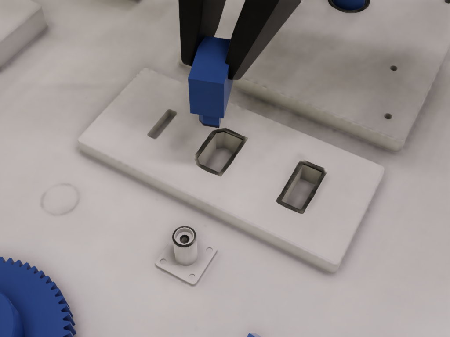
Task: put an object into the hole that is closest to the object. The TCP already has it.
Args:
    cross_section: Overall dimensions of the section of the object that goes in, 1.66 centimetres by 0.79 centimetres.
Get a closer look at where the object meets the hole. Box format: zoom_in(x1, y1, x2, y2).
zoom_in(110, 30, 280, 200)
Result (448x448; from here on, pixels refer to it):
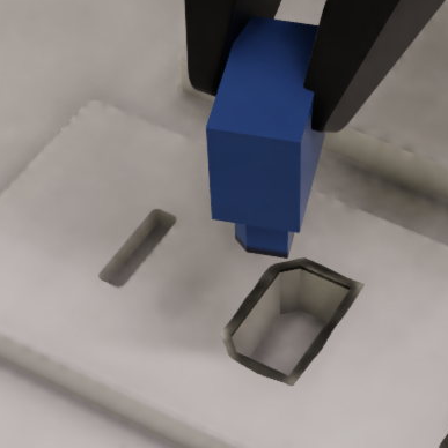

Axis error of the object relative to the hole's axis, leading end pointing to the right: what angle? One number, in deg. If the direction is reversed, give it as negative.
-0.3

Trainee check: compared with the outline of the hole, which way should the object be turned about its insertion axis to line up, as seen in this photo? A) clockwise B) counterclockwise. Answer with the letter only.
A

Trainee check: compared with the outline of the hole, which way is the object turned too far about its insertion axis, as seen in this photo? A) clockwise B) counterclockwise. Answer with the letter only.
B

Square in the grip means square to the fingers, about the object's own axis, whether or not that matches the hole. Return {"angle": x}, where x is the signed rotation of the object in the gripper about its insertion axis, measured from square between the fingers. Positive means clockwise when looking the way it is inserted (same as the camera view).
{"angle": -14.4}

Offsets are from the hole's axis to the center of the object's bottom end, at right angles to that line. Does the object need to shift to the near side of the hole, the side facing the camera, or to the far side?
near

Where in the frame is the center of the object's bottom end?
(272,209)

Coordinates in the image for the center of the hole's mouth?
(287,316)

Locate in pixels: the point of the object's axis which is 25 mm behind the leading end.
(270,82)

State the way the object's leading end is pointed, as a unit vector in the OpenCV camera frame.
[-0.01, 0.57, 0.82]

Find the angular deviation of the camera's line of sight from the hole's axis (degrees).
38.1 degrees

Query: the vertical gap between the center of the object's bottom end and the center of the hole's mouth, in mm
23 mm

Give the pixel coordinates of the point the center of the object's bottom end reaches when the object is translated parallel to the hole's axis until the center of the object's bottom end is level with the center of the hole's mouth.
(274,310)

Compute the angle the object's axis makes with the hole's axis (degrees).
1.6 degrees
